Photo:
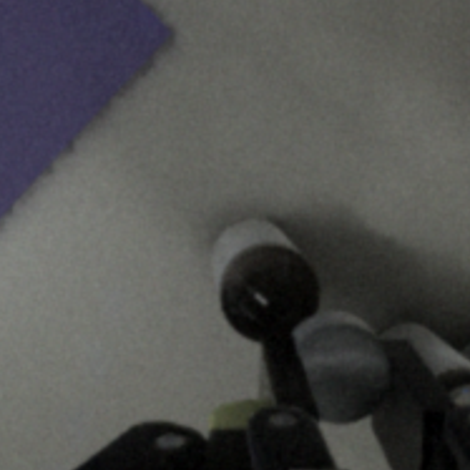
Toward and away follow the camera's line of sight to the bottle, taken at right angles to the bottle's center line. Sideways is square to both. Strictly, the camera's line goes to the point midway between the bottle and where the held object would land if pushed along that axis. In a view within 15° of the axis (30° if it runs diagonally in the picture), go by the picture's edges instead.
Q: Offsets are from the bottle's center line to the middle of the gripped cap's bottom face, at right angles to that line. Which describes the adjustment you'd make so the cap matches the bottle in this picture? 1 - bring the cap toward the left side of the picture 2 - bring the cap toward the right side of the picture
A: 1
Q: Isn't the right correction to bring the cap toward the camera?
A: Yes
